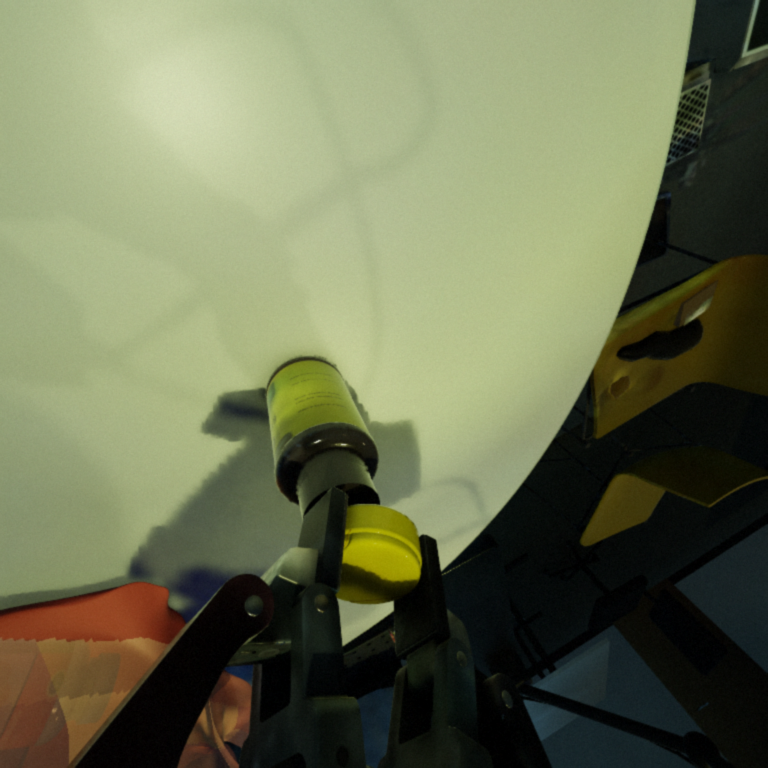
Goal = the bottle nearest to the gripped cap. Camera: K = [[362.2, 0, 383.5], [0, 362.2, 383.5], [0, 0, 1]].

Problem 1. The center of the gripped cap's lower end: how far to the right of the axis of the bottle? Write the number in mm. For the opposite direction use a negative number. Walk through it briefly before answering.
Leading end at (368, 538), bottle at (342, 513)
Gap along the axis ≈ 12.2 mm
Pushed straight on, it lands at (360, 514)
Its miss has a component of 16.1 px right
Scale that way ≈ 2.41 px/mm
Offset = 16.1 / 2.41 = 6.7 mm
=> 6.7

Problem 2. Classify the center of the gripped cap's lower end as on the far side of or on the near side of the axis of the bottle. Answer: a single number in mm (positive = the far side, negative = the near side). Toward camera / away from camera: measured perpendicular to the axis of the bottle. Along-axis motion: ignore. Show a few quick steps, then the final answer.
Leading end at (368, 538), bottle at (342, 513)
Gap along the axis ≈ 12.2 mm
Pushed straight on, it lands at (360, 514)
Its miss has a component of 7.6 px to the far side
Scale that way ≈ 1.54 px/mm
Offset = 7.6 / 1.54 = 4.9 mm
=> 4.9

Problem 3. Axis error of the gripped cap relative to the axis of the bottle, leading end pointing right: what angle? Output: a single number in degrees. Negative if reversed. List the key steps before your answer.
Leading end at (368, 538)
10 mm back along its center line: (367, 561)
If it were straight, that would be at (376, 559)
The difference has a component of 9.3 px left
At about 2.69 px/mm, that's 9.3 / 2.69 = 3.5 mm
Its rear end leans asin(3.5 / 10) = 20° that way, so its leading end points right
=> 20

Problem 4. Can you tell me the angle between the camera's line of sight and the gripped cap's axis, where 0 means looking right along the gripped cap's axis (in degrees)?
54

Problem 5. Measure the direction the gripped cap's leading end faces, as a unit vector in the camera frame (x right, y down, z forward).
[0.02, -0.52, 0.86]

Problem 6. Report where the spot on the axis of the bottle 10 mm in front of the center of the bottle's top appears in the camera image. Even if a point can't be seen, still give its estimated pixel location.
(348, 532)
